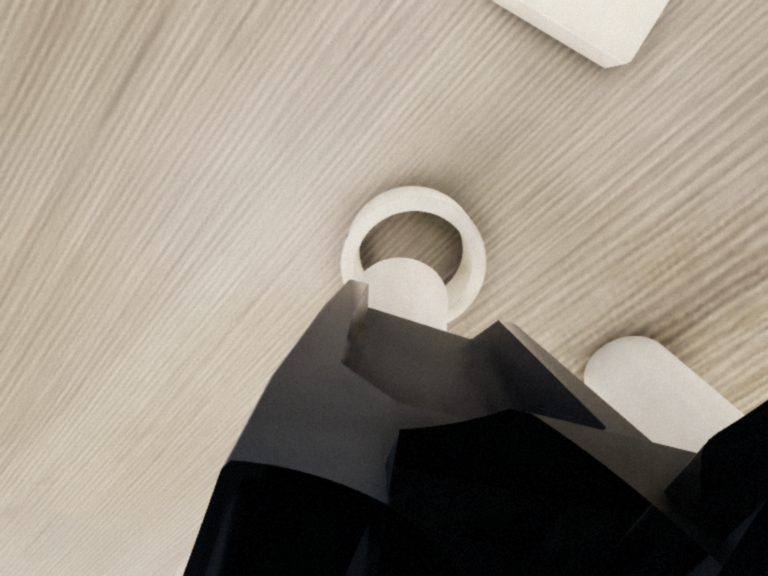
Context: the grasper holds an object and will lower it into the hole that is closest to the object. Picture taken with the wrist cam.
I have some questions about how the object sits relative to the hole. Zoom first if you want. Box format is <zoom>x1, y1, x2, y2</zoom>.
<zoom>300, 170, 540, 410</zoom>
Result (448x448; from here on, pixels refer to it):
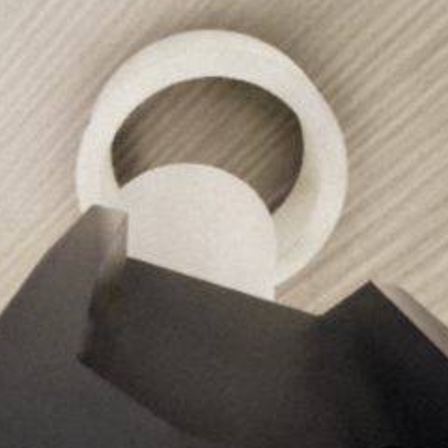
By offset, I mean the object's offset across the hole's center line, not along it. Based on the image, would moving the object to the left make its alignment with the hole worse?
Yes
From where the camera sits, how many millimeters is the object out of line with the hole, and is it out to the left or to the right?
4.5 mm, to the left
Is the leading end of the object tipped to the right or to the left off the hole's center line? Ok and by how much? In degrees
left, 1°
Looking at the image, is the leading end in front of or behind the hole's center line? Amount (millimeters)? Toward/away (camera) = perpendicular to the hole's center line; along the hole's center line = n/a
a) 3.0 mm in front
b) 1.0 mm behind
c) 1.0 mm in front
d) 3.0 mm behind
d
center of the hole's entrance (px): (211, 185)
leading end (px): (185, 247)
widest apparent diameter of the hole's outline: 218 px
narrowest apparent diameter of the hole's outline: 202 px
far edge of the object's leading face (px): (192, 325)
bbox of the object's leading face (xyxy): [94, 162, 275, 325]
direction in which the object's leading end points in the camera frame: [0.00, -0.39, 0.92]
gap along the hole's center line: 14.7 mm
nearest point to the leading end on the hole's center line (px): (217, 224)
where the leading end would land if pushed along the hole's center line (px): (183, 206)
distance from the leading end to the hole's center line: 5.4 mm
